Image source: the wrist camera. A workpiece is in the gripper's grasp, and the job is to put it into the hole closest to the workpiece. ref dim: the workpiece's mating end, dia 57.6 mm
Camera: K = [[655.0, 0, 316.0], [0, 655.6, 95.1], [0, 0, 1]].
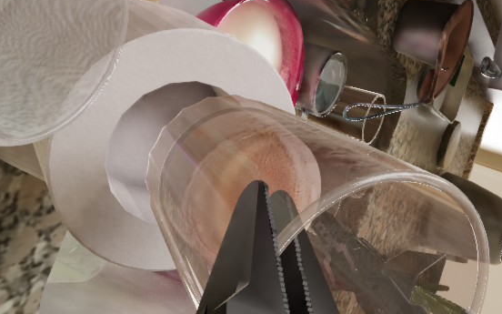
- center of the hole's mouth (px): (183, 155)
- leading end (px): (219, 166)
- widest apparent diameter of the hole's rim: 155 px
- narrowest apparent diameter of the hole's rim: 136 px
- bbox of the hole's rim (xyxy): [104, 82, 254, 225]
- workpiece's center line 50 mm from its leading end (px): (286, 230)
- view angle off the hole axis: 27°
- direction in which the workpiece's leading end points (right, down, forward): [-0.48, -0.26, 0.84]
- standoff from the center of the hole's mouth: 38.7 mm
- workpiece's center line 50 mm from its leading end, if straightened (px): (284, 232)
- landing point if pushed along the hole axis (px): (183, 129)
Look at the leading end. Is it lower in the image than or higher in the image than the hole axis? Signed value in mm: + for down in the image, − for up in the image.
-10.3
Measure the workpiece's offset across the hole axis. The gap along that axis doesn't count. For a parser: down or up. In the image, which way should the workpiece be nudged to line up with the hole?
down
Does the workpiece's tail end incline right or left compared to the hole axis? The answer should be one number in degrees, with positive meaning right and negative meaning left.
1
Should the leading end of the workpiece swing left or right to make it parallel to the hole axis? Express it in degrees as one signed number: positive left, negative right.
-1
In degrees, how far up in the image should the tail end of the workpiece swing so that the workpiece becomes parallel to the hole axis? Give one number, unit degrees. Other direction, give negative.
0
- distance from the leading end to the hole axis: 10.3 mm
